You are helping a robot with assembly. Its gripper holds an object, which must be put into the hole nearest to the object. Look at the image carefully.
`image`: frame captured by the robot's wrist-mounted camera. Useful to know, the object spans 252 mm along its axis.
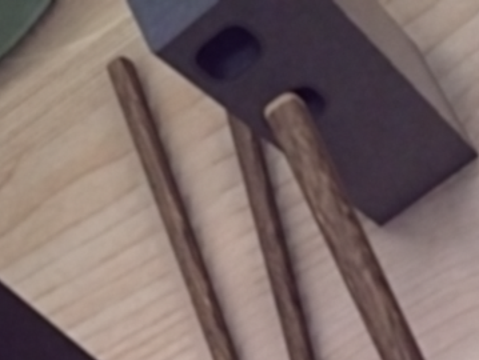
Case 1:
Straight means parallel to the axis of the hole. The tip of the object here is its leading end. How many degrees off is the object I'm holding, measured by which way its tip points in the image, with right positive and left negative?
2°
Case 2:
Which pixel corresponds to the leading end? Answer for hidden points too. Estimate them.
(283, 107)
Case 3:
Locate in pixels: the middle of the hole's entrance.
(228, 53)
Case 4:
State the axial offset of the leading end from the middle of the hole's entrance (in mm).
16.9 mm
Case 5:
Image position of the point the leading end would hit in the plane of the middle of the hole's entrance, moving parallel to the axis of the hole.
(250, 42)
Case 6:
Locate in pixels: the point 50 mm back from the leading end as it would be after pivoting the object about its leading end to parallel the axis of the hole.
(391, 315)
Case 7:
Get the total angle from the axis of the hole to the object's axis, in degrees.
2 degrees
